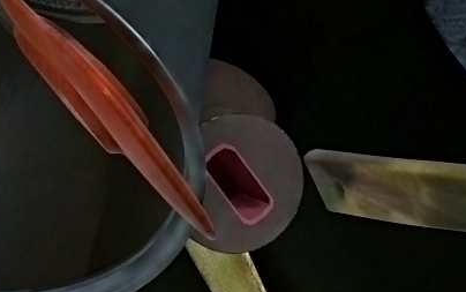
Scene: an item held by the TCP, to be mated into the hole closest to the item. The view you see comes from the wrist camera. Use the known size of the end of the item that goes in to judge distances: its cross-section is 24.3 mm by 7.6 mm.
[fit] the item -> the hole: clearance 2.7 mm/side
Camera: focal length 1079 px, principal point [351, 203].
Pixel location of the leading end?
[321, 180]
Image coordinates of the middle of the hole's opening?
[238, 184]
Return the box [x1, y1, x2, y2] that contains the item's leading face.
[302, 149, 339, 209]
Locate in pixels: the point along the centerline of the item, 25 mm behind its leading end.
[350, 183]
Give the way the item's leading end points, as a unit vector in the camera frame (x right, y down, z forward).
[-0.43, -0.07, 0.90]
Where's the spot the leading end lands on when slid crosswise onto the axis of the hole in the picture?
[258, 192]
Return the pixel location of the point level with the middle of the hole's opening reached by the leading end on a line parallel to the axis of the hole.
[298, 172]
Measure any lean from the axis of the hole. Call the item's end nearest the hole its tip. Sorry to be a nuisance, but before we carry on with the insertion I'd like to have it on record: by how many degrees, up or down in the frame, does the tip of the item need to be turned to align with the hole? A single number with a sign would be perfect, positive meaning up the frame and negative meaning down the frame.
+5°
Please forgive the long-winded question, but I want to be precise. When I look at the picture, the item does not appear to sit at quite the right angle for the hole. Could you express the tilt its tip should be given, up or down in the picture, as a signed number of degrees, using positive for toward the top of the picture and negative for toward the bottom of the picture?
+5°
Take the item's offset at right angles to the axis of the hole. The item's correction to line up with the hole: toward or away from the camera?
Toward
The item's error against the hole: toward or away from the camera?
Away
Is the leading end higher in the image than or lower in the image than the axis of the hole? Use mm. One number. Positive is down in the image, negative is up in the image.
-12
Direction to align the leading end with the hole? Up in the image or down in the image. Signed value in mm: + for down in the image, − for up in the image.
12
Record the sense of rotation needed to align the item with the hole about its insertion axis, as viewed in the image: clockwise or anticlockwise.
anticlockwise
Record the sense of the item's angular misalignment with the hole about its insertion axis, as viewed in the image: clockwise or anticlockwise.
clockwise
